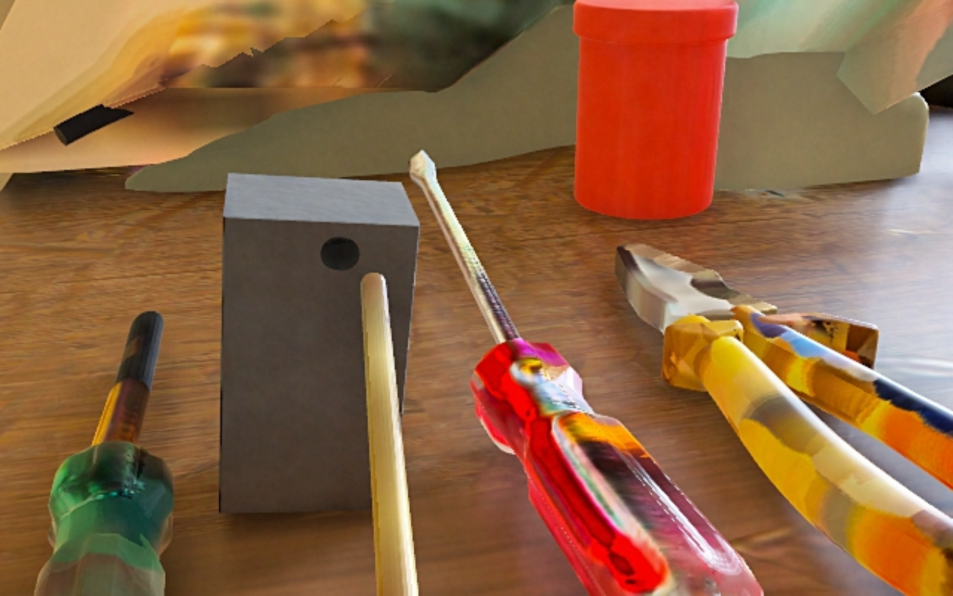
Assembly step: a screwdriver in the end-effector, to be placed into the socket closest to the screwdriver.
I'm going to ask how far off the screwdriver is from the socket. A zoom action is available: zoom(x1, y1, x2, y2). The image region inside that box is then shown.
zoom(260, 170, 430, 340)
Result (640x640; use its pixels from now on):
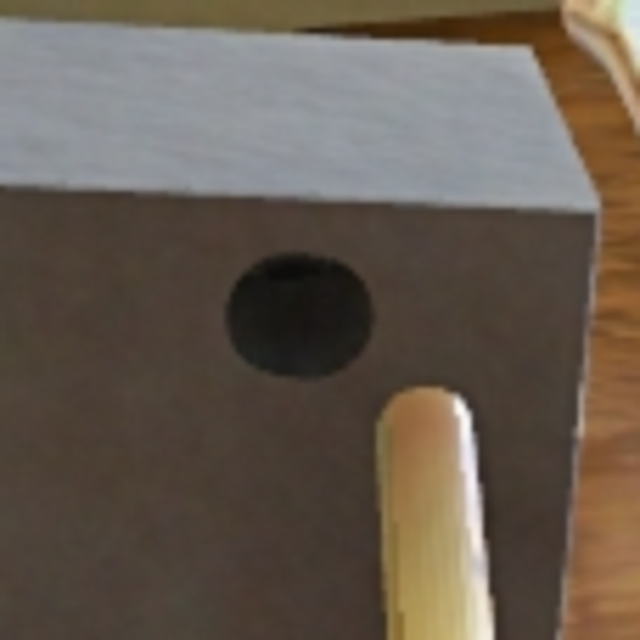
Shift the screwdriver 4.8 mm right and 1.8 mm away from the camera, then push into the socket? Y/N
No. That move goes the wrong way. Swing the screwdriver's rear end 7° right and 3° towards the camera, pivoting on its leading end. Move the screwdriver 4.8 mm left and 1.8 mm away from the camera. Then slide it straight in.
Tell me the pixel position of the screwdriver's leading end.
[425, 425]
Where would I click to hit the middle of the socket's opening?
[300, 316]
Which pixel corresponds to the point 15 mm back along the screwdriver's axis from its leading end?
[419, 575]
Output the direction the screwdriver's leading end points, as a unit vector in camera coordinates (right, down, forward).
[-0.08, -0.45, 0.89]
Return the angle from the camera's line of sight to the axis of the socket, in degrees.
20°
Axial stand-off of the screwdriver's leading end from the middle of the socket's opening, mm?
22.8 mm
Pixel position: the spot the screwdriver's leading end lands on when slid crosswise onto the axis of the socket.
[332, 481]
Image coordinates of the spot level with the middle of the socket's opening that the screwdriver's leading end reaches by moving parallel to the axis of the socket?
[382, 266]
